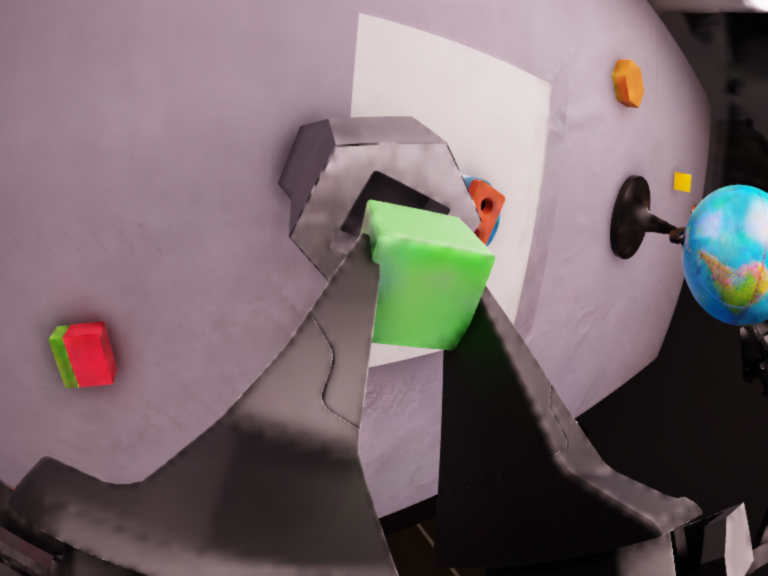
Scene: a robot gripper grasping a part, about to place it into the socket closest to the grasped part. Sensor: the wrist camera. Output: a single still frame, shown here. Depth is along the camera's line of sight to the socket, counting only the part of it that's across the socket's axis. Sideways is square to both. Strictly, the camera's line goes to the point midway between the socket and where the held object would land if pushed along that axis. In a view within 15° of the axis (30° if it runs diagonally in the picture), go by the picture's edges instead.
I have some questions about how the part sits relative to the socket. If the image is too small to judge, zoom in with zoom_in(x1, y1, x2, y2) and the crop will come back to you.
zoom_in(310, 80, 550, 320)
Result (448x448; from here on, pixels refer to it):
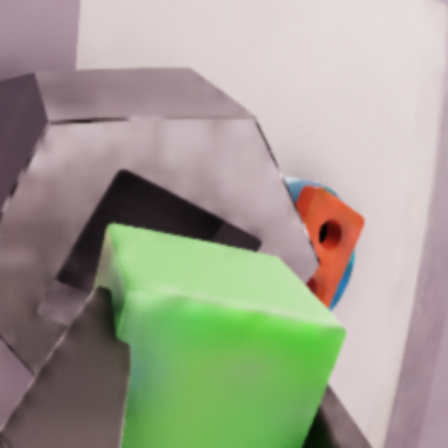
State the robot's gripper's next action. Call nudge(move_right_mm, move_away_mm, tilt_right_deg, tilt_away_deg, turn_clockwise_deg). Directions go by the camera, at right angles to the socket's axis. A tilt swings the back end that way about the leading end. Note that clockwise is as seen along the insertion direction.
nudge(-0.6, 0.0, 0, 10, 17)
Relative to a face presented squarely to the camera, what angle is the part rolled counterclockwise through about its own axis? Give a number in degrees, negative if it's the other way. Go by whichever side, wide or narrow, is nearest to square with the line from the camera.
-36
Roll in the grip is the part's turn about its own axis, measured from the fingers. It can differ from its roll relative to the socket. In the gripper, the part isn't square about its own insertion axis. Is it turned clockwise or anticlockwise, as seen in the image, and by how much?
anticlockwise, 13°
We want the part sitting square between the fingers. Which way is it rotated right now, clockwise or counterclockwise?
Right now it's rotated counterclockwise, by 13°.
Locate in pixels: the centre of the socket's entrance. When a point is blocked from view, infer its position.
[150, 276]
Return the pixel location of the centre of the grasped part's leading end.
[174, 320]
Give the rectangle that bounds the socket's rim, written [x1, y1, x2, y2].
[34, 166, 264, 366]
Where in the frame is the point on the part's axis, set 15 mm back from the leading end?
[193, 365]
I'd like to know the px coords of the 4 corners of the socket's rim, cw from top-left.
[120, 166], [264, 241], [175, 366], [34, 313]
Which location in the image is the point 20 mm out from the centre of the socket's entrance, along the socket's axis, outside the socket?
[179, 340]
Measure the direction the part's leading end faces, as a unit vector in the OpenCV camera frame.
[-0.12, -0.49, 0.86]
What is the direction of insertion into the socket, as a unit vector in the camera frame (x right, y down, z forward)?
[-0.20, -0.61, 0.76]
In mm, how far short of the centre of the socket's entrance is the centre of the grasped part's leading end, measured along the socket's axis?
15 mm
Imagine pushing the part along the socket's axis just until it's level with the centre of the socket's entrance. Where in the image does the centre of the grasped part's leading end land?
[153, 274]
